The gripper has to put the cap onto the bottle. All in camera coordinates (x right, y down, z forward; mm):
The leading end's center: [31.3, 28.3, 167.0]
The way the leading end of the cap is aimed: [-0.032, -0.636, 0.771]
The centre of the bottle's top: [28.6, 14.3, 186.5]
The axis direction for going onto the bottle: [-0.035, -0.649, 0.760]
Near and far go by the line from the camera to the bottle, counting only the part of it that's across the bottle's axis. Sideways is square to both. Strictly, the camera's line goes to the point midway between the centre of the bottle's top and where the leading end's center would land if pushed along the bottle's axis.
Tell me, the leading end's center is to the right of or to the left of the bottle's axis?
Right

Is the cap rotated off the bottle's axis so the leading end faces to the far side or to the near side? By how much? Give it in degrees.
Far side, 1.0°

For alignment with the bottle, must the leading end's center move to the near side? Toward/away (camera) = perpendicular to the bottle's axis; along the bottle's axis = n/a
No
